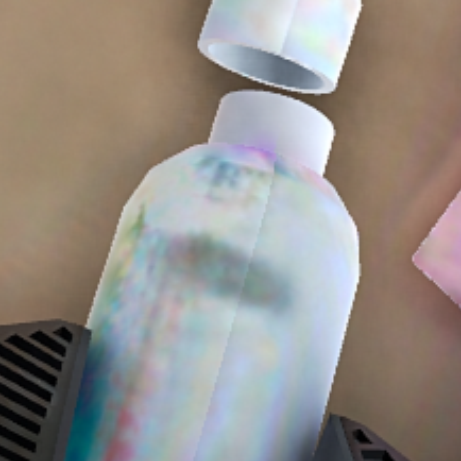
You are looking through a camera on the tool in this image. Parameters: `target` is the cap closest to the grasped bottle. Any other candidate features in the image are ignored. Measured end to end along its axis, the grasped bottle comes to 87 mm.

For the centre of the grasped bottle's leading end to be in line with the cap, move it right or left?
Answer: left
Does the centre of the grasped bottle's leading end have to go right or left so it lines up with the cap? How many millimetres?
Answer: left, 3.5 mm
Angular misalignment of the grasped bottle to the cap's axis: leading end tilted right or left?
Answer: left
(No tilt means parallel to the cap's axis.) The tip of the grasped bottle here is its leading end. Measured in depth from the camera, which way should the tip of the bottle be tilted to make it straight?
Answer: Toward the camera
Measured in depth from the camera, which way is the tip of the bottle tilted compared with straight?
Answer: Away from the camera
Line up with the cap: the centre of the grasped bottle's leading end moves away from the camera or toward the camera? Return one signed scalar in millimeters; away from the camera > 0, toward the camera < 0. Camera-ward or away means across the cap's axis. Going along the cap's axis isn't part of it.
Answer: 7.4
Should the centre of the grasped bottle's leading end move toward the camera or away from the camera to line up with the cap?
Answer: away
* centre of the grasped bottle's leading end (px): (276, 118)
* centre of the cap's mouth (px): (266, 66)
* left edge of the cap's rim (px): (207, 47)
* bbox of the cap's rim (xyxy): [207, 43, 324, 89]
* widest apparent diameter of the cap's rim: 123 px
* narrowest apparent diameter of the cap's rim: 28 px
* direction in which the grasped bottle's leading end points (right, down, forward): [0.28, -0.88, 0.38]
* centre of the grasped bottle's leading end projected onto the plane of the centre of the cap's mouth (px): (295, 62)
